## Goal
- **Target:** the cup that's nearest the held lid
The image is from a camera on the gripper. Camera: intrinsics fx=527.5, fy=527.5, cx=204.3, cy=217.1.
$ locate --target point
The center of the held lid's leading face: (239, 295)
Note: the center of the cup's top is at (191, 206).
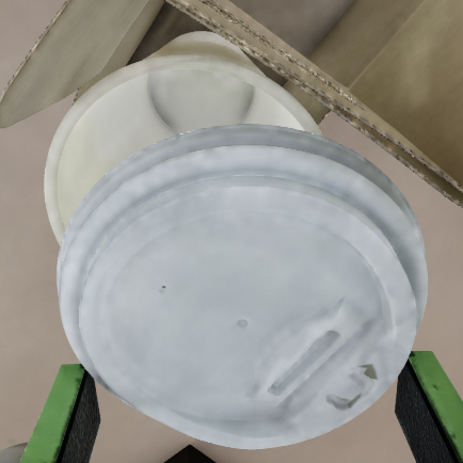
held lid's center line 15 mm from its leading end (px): (243, 337)
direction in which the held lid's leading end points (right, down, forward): [0.00, -0.52, 0.85]
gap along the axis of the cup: 33 mm
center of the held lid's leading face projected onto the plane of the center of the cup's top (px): (234, 233)
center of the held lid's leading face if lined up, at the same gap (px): (186, 264)

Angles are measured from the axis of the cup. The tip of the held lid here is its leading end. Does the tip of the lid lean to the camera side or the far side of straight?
It leans to the camera side, by 5°.

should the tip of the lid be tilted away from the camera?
yes

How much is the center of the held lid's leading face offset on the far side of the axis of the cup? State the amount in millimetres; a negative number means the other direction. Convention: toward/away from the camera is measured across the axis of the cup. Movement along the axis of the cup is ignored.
9

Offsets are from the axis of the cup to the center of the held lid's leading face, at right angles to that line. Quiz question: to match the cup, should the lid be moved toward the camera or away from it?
Toward it
